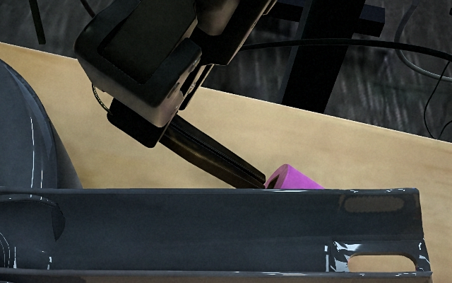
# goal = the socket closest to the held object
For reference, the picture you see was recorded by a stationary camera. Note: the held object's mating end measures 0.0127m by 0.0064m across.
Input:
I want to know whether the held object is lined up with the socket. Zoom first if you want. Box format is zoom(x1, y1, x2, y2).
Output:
zoom(160, 90, 320, 250)
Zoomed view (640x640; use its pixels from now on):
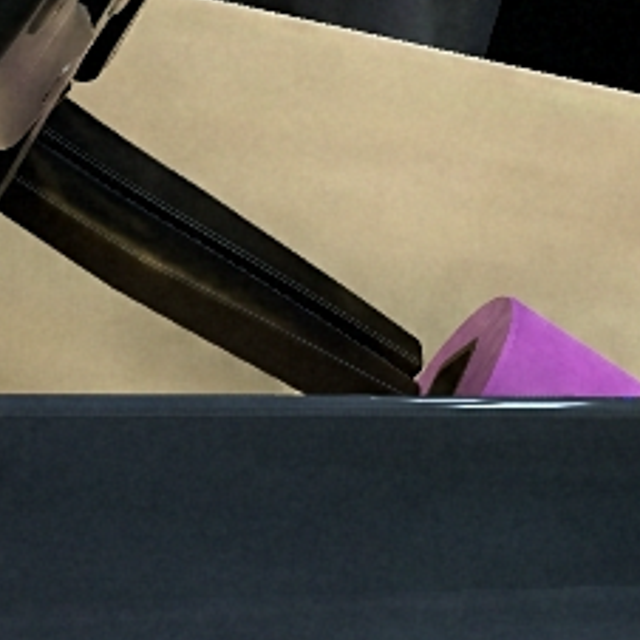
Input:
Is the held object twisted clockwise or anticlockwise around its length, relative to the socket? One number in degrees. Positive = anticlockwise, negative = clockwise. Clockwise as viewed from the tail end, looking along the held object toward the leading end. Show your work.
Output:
Across its leading end, its midline runs from x=393, y=415 to x=427, y=380
Matched to the socket, that would run from x=396, y=408 to x=424, y=388
So it's rolled about 19° anticlockwise
Answer: 19
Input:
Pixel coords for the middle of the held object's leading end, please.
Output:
x=410, y=398
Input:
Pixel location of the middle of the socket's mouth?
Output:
x=430, y=414
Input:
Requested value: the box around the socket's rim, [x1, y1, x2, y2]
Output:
[388, 351, 470, 479]
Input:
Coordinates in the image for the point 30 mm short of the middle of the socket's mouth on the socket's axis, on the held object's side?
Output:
x=179, y=251
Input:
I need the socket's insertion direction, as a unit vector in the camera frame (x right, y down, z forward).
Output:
[0.83, 0.54, 0.15]
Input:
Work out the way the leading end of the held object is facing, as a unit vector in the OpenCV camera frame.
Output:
[0.82, 0.55, 0.16]
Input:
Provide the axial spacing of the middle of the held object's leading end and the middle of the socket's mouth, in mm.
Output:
2.1
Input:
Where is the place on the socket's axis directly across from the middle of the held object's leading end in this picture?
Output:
x=413, y=403
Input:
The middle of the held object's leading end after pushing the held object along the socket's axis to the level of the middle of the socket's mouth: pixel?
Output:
x=427, y=409
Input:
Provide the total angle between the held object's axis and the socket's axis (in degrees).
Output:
1
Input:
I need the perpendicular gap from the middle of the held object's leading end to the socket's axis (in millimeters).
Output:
2.3
